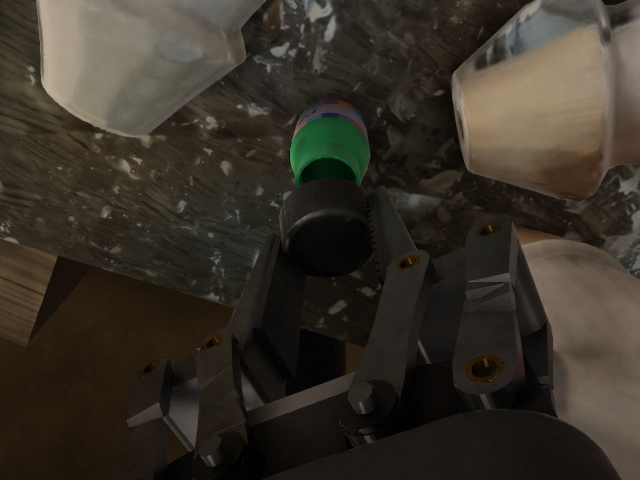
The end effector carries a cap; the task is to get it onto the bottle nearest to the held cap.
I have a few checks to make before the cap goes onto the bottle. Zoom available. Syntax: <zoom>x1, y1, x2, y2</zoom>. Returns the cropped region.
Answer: <zoom>210, 90, 410, 290</zoom>
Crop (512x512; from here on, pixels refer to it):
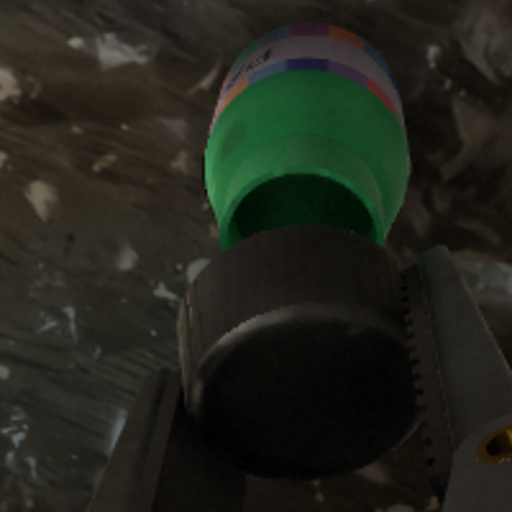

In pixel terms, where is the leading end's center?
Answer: [297, 319]

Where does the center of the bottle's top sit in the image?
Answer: [301, 245]

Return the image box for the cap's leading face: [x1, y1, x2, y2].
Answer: [177, 223, 415, 405]

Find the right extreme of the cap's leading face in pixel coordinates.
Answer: [415, 314]

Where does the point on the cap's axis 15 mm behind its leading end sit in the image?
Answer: [310, 390]

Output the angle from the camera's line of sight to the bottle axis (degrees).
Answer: 21.9°

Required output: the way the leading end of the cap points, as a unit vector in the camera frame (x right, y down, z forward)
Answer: [-0.11, -0.69, 0.71]

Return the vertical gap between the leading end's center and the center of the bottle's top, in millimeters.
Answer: 30 mm

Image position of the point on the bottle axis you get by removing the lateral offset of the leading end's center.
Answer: [296, 320]

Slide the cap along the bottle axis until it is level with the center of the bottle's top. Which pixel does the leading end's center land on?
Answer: [302, 245]

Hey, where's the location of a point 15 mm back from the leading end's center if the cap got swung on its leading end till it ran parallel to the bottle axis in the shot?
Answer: [294, 366]

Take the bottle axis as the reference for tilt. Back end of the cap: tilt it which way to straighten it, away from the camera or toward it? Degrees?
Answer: Toward the camera, 15.8°

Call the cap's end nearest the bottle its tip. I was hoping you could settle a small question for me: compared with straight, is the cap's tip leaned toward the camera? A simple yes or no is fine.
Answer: Yes

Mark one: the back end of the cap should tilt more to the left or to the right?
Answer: left

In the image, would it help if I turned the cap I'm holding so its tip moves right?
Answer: Yes
